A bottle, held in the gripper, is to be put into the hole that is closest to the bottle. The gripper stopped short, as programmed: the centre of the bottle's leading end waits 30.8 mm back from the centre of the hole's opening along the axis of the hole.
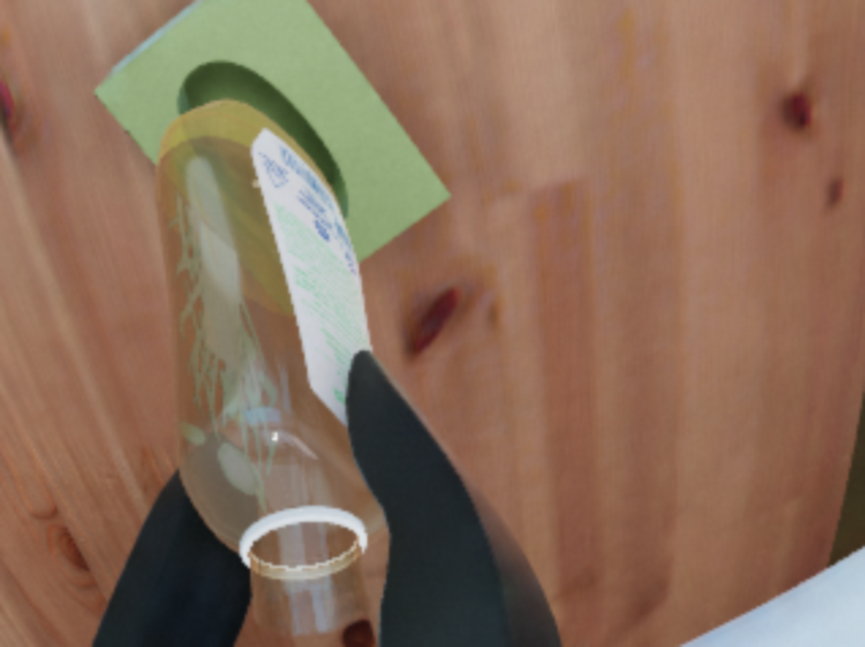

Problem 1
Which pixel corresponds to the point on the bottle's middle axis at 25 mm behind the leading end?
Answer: (261, 227)
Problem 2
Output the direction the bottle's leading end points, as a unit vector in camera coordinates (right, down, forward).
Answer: [-0.10, -0.62, 0.77]
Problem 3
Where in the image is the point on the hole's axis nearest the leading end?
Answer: (268, 183)
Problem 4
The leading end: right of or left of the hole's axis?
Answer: left
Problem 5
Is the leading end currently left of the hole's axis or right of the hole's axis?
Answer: left
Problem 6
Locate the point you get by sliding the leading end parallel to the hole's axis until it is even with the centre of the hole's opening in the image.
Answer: (253, 152)
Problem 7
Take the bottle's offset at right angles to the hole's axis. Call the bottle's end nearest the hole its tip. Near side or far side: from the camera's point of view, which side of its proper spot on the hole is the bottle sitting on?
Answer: Near side
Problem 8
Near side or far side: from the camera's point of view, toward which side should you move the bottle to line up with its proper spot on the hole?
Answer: Far side
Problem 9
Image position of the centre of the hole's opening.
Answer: (265, 156)
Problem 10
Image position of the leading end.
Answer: (256, 179)
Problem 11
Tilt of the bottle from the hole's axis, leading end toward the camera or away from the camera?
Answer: toward
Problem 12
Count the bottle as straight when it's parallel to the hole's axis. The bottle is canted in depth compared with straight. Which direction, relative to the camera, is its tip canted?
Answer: Toward the camera
